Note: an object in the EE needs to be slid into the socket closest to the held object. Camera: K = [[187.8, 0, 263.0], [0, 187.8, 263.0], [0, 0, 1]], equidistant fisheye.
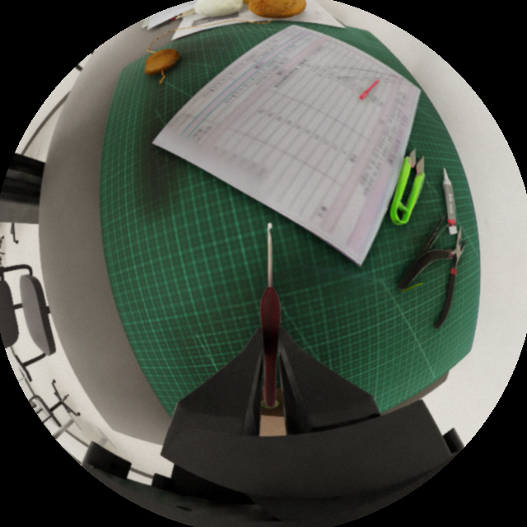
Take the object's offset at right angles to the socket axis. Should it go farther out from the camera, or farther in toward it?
Farther out from the camera, 5.4 mm.

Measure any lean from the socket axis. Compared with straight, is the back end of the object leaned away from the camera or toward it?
Toward the camera

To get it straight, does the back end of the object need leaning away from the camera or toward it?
Away from the camera

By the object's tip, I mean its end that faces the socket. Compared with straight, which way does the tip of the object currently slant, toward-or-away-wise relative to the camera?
Away from the camera
